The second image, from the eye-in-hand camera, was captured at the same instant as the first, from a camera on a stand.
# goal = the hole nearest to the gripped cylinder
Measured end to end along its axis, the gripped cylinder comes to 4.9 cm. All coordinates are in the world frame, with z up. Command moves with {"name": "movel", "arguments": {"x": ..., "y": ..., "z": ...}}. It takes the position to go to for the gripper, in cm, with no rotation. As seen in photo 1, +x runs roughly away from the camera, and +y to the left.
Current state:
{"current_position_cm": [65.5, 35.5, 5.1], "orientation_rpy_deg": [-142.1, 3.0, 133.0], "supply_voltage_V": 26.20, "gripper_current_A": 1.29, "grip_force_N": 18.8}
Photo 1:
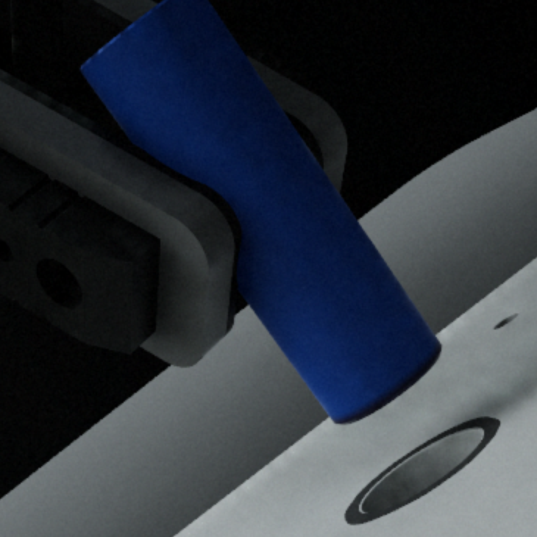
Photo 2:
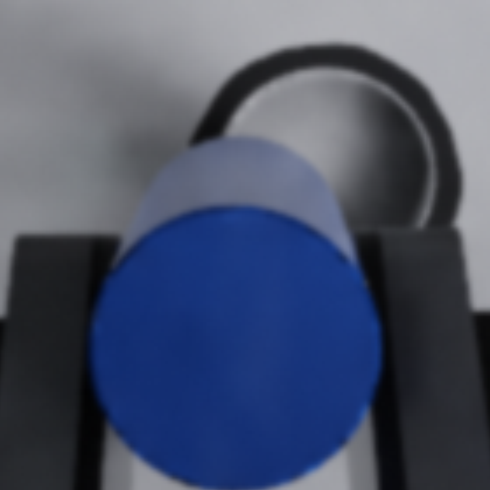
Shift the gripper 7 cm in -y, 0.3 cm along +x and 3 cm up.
{"name": "movel", "arguments": {"x": 65.8, "y": 28.5, "z": 8.1}}

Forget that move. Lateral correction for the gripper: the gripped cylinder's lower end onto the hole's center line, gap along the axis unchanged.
{"name": "movel", "arguments": {"x": 64.8, "y": 35.7, "z": 5.1}}

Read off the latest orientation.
[-142.1, 3.0, 133.0]
